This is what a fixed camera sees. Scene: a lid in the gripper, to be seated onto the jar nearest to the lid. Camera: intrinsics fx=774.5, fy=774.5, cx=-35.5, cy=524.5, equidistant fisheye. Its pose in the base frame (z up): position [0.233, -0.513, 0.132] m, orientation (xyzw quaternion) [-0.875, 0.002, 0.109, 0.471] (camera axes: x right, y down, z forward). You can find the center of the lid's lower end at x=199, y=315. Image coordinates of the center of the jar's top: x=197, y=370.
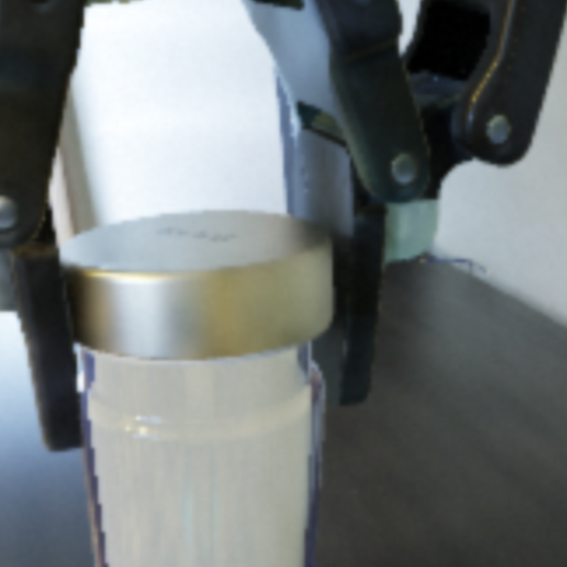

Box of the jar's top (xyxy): [77, 327, 319, 426]
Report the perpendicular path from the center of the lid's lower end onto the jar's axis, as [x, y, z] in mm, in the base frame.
[-0.9, 0.8, 0.0]
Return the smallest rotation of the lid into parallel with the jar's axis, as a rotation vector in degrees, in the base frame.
[1, 0, 0]
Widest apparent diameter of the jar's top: 242 px
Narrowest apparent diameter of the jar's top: 97 px
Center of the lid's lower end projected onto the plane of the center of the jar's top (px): x=203, y=371
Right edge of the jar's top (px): x=318, y=365
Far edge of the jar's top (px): x=194, y=327
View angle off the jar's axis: 67 deg
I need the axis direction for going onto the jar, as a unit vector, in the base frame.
[0.00, 0.00, -1.00]
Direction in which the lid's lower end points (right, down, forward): [0.20, 0.83, 0.52]
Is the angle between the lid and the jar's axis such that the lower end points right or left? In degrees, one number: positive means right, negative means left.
1
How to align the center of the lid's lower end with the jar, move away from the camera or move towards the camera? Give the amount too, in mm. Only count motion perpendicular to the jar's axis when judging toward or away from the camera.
1 mm away
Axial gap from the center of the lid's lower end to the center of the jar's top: 10 mm
